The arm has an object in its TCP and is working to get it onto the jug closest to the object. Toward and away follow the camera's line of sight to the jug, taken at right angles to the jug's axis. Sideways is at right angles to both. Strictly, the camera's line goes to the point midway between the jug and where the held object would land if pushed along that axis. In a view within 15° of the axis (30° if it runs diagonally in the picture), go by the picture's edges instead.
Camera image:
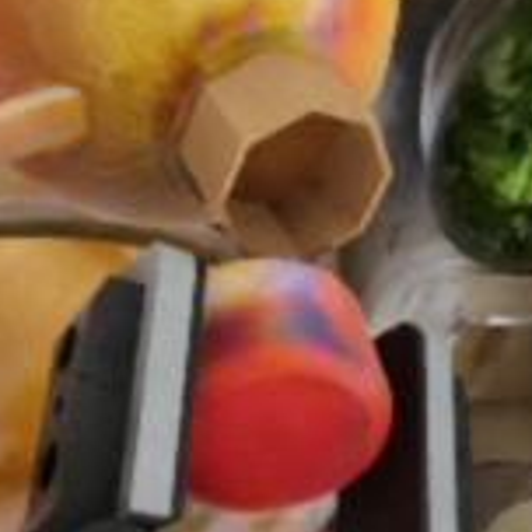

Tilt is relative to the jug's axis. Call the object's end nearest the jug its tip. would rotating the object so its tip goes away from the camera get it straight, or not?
no
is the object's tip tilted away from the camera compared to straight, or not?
yes
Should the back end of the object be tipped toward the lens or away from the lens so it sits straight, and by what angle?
Away from the lens, 6.2°
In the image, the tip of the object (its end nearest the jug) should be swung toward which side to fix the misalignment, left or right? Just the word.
left
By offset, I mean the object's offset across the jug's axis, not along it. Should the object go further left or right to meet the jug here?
right
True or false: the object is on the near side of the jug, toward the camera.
False
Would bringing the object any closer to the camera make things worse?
No
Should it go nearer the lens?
Yes
